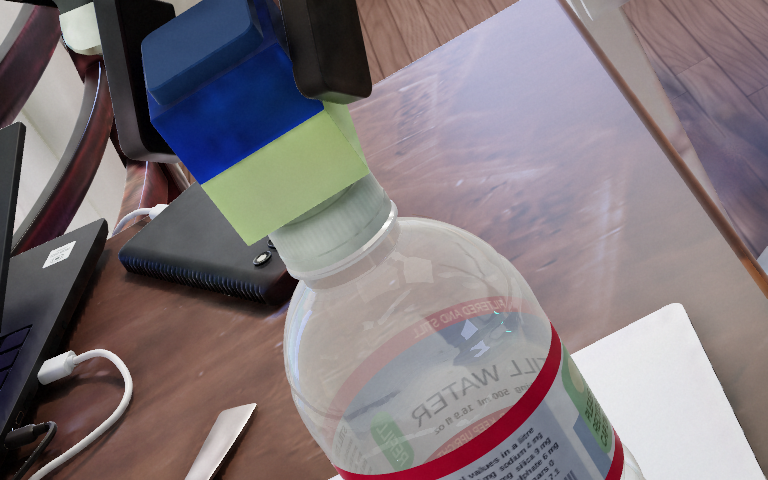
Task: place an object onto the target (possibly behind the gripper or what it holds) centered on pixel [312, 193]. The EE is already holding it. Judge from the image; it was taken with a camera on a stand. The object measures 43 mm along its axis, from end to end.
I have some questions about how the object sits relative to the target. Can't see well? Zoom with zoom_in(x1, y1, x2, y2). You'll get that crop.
zoom_in(140, 0, 490, 350)
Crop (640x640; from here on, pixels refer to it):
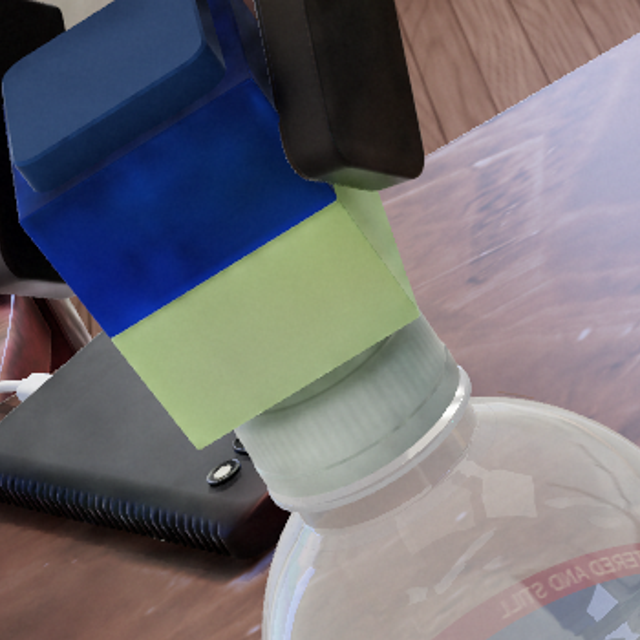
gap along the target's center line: 5.6 mm
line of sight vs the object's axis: 61 deg
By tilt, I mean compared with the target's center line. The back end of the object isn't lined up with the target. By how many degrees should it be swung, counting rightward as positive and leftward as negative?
+3°
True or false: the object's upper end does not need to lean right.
false
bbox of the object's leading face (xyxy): [170, 194, 422, 452]
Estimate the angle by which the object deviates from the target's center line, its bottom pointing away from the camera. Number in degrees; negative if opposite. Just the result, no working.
7
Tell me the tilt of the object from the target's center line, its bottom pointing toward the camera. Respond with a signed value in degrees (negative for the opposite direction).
-7
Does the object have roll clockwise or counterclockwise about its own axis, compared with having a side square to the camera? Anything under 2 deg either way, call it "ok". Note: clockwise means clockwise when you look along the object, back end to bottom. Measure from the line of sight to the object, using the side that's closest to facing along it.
clockwise
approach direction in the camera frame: [0.48, 0.77, 0.42]
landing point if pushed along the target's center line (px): (314, 355)
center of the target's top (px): (316, 353)
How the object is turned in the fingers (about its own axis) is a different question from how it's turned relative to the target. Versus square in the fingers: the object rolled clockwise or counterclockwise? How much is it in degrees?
26 deg counterclockwise
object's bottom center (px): (291, 319)
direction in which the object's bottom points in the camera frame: [0.50, 0.68, 0.53]
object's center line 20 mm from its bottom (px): (205, 203)
